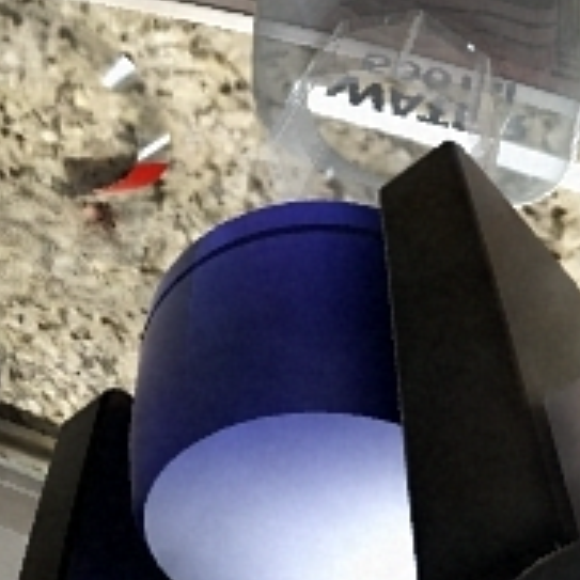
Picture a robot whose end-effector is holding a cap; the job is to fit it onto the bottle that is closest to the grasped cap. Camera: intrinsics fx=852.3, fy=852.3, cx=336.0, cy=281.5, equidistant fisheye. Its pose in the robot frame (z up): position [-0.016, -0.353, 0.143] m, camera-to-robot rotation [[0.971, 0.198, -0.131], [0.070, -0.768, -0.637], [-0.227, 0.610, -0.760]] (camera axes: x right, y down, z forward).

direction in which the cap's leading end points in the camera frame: [-0.01, -0.57, 0.82]
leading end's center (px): (319,349)
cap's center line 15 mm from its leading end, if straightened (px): (273,478)
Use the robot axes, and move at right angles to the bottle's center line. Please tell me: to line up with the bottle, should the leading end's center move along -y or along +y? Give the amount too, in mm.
+y, 3.7 mm
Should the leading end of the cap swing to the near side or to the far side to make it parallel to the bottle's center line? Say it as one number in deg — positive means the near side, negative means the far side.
7.6
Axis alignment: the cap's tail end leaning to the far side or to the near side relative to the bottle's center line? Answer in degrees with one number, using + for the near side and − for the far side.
7.6
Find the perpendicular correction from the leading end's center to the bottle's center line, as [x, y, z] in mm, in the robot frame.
[-0.1, 3.7, 0.0]
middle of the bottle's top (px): (376,172)
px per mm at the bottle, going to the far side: 7.6
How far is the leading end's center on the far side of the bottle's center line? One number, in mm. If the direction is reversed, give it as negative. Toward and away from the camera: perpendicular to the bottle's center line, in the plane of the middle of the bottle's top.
3.6
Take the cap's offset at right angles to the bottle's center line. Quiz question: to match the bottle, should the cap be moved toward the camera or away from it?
Toward it
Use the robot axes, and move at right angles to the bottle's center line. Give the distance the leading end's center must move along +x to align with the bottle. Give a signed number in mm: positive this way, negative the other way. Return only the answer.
-0.1
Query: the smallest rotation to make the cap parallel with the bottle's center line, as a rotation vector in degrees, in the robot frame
[5, -13, 0]
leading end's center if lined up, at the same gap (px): (320,319)
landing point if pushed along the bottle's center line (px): (373,199)
